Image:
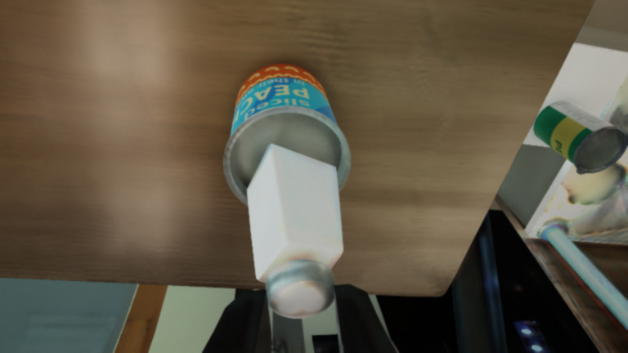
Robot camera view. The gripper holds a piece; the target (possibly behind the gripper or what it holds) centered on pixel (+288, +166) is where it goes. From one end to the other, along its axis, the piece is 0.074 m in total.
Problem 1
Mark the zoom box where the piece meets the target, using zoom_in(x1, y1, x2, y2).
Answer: zoom_in(160, 43, 470, 353)
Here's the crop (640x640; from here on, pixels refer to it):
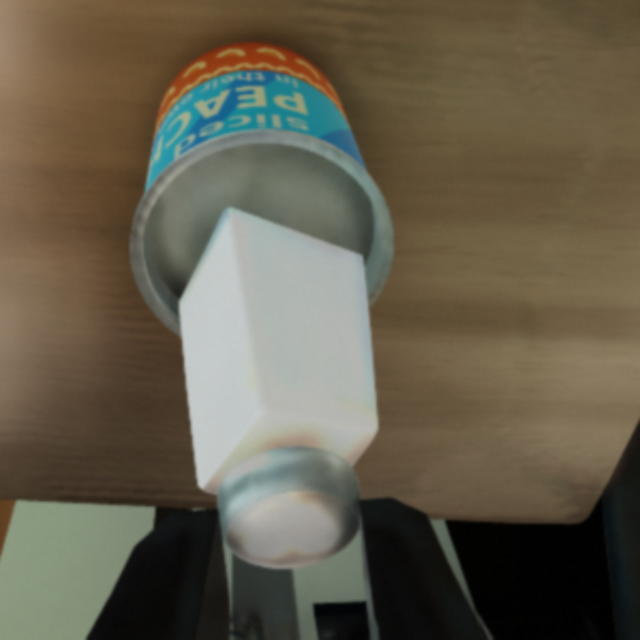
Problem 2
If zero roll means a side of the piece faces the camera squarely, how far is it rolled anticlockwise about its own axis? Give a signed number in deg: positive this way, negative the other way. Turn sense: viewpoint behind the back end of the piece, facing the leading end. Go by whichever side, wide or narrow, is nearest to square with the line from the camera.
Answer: -32
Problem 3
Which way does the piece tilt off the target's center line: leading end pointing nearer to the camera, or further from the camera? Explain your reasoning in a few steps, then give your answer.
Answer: If it were straight, the piece would be seen about 33° from end-on
It's seen about 40° from end-on
Its back end leans 40 - 33 = 7° further from the camera, so its leading end points nearer to the camera
So: nearer
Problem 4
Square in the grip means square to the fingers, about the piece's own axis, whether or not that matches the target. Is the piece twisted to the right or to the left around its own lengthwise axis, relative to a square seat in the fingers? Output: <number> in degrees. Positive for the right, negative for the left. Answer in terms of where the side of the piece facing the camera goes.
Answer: 33
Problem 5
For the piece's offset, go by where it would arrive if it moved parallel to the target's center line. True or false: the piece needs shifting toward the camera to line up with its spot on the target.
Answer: True
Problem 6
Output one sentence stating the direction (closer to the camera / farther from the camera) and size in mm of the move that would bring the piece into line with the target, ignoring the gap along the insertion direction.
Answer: Move it 3.8 mm closer to the camera.
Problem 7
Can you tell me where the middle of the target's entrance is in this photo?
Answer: [264, 255]
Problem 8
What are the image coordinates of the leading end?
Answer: [268, 278]
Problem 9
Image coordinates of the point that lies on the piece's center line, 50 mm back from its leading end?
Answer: [286, 435]
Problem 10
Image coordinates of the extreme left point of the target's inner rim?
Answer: [143, 266]
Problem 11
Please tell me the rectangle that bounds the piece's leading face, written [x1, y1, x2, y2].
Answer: [173, 204, 364, 342]
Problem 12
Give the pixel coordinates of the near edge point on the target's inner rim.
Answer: [253, 143]
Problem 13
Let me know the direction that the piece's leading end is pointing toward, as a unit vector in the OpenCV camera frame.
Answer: [-0.12, -0.63, 0.77]
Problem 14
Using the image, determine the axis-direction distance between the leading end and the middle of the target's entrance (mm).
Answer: 5.3 mm
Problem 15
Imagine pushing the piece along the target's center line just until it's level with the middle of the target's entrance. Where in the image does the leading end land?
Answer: [267, 267]
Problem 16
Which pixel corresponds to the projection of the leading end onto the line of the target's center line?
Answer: [265, 266]
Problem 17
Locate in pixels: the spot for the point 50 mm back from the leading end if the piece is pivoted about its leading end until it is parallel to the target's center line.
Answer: [281, 414]
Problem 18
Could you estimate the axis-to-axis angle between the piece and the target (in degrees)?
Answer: 7°
